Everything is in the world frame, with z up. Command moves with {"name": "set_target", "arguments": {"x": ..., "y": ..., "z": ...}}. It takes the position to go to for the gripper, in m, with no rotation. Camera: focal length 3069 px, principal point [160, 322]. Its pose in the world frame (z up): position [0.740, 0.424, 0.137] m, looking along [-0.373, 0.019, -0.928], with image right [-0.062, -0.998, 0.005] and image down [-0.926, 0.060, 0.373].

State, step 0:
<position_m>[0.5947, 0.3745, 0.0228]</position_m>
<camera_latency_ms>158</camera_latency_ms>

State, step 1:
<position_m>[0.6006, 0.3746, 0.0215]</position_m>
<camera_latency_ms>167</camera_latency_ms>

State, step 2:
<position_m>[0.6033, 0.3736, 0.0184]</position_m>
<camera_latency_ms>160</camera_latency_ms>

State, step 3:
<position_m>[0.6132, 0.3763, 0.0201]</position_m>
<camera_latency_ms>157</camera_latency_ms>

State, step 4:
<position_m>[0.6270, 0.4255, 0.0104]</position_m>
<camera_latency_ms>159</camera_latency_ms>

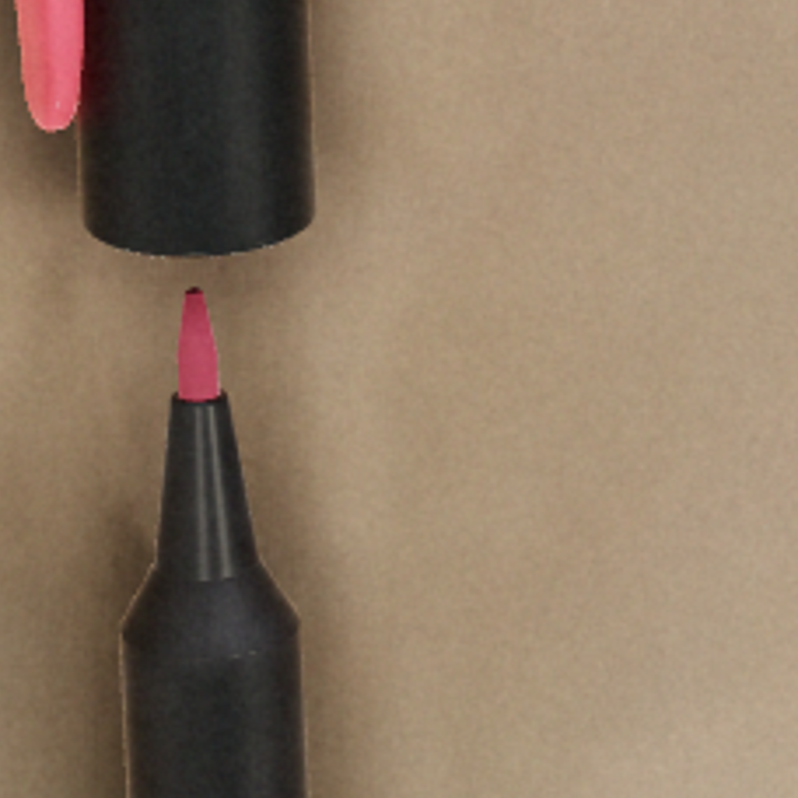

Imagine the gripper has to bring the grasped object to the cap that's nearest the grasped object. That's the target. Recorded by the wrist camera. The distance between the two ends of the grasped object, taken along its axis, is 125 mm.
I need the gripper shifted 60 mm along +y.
{"name": "set_target", "arguments": {"x": 0.6270, "y": 0.4855, "z": 0.0104}}

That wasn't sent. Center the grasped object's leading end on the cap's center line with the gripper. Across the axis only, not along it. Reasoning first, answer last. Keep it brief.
Now at [0.6270, 0.4255, 0.0104]
Move by [0.0000, -0.0004, -0.0026]
x: 0.6270 + 0.0000 = 0.6270
y: 0.4255 - 0.0004 = 0.4251
z: 0.0104 - 0.0026 = 0.0078
Answer: {"name": "set_target", "arguments": {"x": 0.6270, "y": 0.4251, "z": 0.0078}}
